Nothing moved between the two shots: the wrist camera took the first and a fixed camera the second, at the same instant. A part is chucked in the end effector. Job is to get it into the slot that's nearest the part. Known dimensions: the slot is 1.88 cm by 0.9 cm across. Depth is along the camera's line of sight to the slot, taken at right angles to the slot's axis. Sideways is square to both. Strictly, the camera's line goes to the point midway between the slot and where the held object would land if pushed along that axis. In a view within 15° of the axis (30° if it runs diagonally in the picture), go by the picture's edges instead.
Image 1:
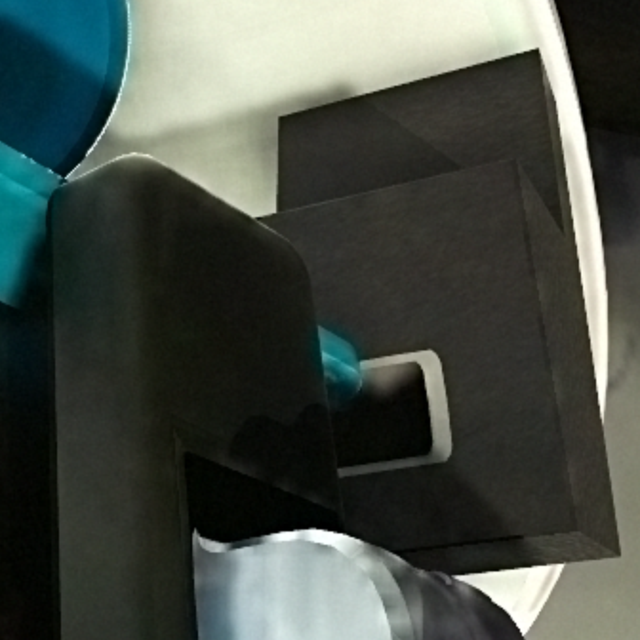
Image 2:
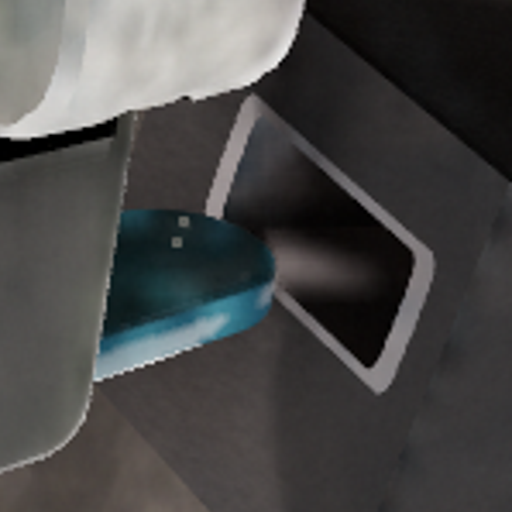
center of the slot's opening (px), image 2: [313, 240]
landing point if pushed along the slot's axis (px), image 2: [298, 247]
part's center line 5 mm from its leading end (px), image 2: [190, 266]
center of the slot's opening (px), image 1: [332, 421]
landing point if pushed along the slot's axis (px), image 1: [341, 407]
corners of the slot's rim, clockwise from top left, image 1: [237, 392], [422, 358], [435, 453], [245, 482]
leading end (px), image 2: [244, 248]
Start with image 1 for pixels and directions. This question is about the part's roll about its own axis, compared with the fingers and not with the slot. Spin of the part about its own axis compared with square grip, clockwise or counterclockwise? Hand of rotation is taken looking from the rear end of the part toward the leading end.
counterclockwise
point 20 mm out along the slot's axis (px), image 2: [62, 246]
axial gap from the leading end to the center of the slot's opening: 0.005 m
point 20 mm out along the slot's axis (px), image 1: [251, 379]
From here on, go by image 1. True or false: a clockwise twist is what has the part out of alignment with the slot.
False
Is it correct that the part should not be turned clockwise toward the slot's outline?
No
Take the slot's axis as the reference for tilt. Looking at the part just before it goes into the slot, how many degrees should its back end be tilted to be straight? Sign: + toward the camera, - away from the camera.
+13°
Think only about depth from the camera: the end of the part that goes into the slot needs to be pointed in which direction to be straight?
Away from the camera
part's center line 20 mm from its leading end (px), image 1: [196, 333]
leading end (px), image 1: [325, 398]
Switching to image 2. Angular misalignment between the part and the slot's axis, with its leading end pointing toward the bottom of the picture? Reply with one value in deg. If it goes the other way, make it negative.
-12
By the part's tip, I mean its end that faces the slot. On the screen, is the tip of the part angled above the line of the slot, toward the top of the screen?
Yes
